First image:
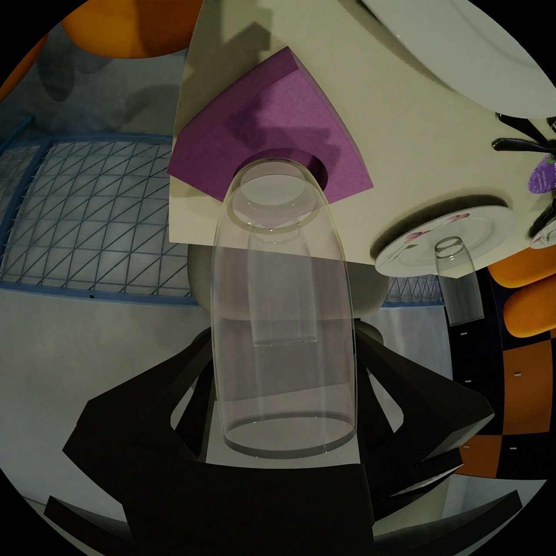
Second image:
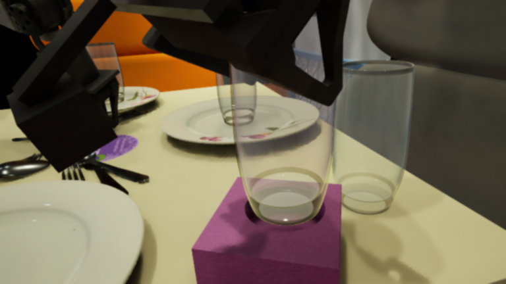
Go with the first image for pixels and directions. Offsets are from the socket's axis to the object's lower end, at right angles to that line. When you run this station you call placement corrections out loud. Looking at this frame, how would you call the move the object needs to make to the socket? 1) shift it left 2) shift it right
2
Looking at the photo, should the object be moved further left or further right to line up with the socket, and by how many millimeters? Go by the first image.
Further right, 4.9 mm
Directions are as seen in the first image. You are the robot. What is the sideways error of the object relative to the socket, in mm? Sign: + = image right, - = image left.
-4.9 mm
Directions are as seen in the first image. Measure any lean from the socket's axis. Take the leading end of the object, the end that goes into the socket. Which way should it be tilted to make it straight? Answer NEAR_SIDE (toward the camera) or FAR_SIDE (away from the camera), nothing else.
NEAR_SIDE
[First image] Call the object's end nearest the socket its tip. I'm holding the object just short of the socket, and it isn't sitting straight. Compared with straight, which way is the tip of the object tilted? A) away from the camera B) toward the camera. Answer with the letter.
A
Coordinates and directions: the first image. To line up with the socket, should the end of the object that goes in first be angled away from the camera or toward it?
toward
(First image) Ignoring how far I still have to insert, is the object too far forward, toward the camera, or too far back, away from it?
It's too far forward.
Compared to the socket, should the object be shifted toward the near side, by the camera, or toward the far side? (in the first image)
Toward the far side, 3.5 mm.
